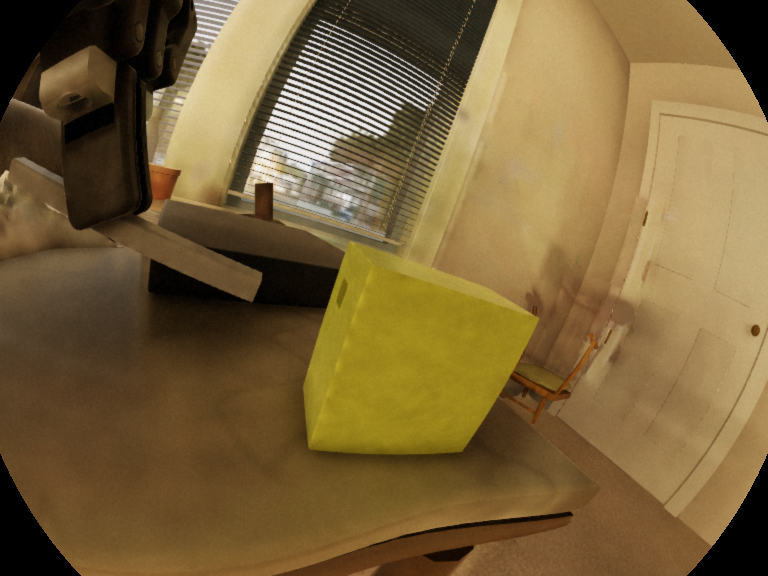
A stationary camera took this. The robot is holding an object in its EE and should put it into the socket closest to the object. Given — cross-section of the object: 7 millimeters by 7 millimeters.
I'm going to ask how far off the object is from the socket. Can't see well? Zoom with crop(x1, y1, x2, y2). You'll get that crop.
crop(120, 170, 410, 460)
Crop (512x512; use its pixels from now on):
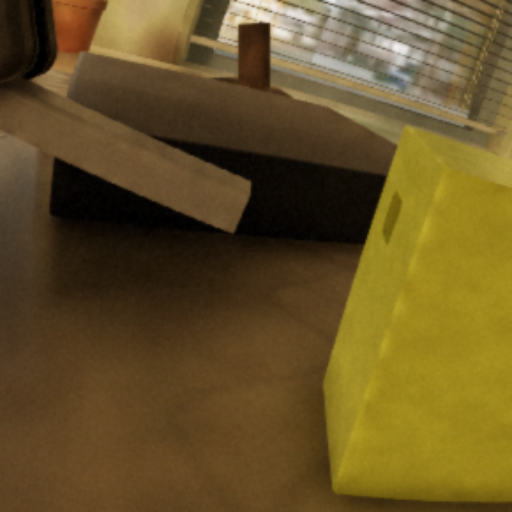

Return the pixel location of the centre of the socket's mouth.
(391, 217)

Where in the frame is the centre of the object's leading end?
(242, 207)

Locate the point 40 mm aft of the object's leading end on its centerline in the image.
(14, 104)

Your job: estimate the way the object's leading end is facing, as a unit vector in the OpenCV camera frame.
[0.79, 0.37, 0.49]

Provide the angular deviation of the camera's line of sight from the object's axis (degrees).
84°

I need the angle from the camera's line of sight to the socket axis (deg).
77°

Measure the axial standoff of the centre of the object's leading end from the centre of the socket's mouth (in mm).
23 mm

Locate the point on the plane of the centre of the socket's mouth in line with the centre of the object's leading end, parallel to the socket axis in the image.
(384, 244)

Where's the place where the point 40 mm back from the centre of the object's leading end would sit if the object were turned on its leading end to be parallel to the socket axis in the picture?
(19, 142)

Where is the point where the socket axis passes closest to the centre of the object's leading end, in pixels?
(249, 178)

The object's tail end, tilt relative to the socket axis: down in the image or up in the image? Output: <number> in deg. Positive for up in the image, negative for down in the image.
7

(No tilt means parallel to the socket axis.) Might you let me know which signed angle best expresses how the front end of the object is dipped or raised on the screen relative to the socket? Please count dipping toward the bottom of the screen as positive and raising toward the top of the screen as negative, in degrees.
+7°

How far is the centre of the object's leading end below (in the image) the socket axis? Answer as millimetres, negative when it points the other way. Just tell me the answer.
4

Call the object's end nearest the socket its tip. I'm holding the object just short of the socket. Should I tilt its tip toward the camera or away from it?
Toward the camera.

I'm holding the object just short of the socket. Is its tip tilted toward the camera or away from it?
Away from the camera.
